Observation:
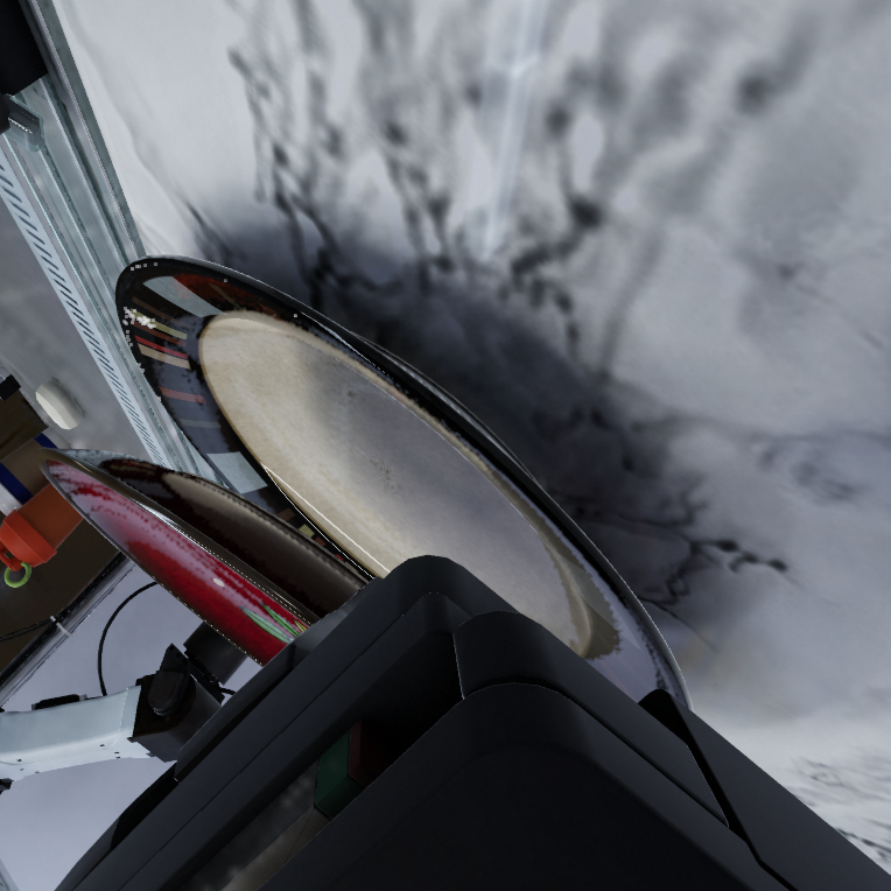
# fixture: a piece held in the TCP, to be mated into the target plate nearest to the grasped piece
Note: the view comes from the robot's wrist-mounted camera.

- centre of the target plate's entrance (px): [347, 520]
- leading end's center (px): [304, 580]
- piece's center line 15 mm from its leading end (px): [274, 626]
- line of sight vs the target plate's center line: 75°
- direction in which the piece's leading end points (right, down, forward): [0.57, -0.71, 0.42]
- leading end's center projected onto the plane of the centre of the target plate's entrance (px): [367, 504]
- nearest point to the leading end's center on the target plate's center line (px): [290, 589]
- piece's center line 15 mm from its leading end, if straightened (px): [270, 622]
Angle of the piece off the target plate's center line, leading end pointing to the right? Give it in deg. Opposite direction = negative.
-6
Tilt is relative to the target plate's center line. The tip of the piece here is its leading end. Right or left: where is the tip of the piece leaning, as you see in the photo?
left
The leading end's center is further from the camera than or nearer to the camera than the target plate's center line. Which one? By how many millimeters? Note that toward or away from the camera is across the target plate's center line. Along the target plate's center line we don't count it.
30.2 mm nearer
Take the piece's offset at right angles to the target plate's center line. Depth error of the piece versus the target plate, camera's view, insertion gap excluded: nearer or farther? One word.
nearer
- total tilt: 6°
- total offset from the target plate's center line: 30.3 mm
